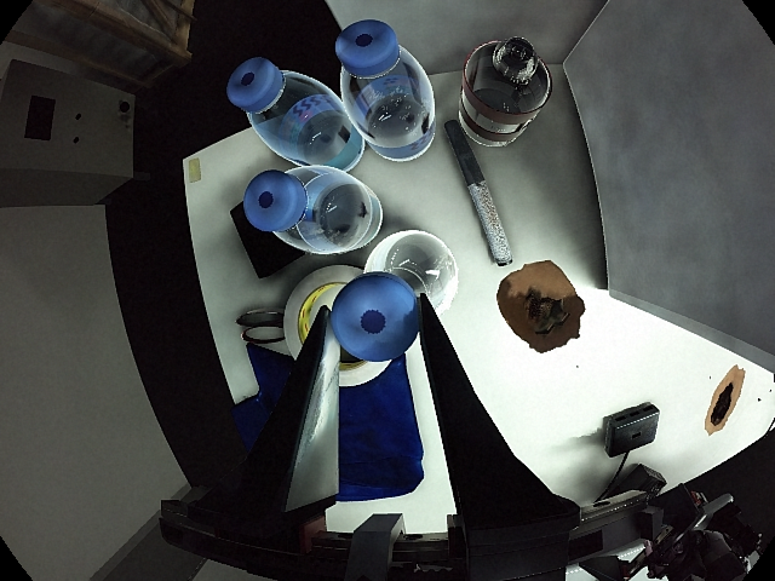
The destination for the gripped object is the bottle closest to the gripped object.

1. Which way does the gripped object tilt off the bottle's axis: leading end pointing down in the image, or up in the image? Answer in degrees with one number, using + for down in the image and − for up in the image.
-2

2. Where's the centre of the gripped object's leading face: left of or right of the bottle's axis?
left

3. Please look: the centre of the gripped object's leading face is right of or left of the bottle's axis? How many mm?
left, 3.8 mm

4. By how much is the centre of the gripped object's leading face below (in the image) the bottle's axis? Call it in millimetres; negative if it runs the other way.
+0.4
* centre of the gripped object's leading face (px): (378, 312)
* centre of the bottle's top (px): (400, 293)
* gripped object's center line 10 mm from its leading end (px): (374, 320)
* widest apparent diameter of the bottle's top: 65 px
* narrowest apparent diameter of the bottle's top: 63 px
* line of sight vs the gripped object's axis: 17°
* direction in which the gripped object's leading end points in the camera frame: [0.10, -0.20, 0.97]

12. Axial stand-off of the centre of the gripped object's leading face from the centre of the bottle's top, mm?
Unclear from nearly end-on: probably 27 to 43 mm. A side view would help.
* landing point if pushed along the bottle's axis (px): (392, 294)
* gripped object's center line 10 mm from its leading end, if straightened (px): (372, 319)
